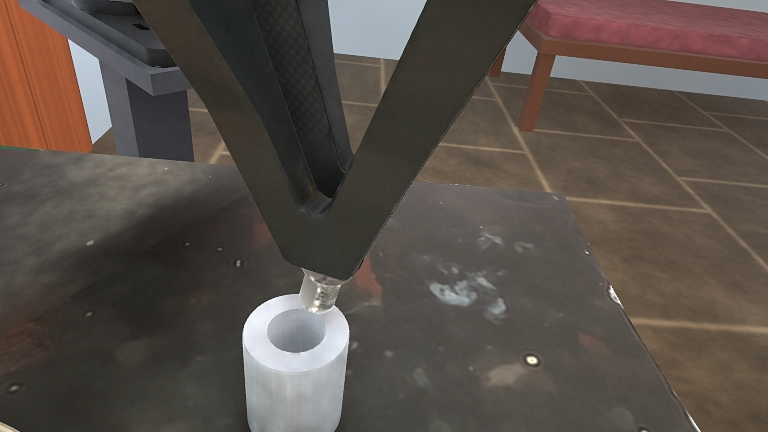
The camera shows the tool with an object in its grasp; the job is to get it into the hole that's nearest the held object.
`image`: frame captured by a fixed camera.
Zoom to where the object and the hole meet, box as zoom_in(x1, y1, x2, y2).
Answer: zoom_in(260, 240, 410, 390)
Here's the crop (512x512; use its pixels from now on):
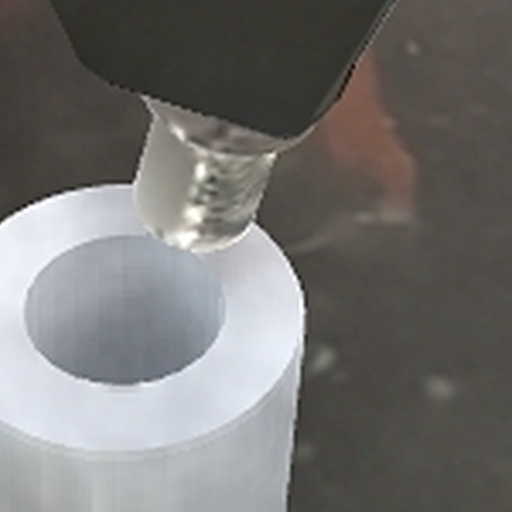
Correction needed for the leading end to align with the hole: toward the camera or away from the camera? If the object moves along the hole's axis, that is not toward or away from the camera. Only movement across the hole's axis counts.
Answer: Toward
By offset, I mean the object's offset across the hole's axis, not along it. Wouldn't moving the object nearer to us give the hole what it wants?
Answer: Yes
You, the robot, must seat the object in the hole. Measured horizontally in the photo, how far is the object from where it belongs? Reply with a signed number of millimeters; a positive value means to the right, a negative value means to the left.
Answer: +4.2 mm
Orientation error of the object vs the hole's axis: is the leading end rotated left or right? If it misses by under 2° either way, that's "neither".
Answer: Left
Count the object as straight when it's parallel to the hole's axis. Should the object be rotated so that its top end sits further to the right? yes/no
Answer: no
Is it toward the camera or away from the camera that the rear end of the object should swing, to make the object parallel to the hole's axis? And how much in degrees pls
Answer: Away, 4°
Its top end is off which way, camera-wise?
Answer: Toward the camera.
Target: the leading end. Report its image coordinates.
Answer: (192,206)
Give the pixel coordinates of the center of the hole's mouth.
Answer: (125,306)
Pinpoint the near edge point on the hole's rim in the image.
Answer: (121,385)
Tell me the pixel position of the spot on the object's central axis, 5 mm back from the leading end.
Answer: (208,156)
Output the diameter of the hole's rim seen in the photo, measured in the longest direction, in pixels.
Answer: 203 px
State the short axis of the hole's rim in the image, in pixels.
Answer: 150 px
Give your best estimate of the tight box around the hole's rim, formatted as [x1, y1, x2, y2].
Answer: [23, 234, 226, 385]
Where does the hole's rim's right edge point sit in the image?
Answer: (226,306)
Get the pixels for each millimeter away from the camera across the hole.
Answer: 11.4
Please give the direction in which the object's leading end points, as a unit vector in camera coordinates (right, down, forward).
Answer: [-0.29, 0.76, 0.58]
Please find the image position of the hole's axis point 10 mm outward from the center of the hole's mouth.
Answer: (128,195)
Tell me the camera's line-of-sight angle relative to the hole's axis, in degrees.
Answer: 43°
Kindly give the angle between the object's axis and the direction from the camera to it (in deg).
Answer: 43°
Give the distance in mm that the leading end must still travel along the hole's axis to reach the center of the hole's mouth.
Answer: 3.3 mm
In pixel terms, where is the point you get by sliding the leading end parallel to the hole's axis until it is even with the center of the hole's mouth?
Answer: (190,242)
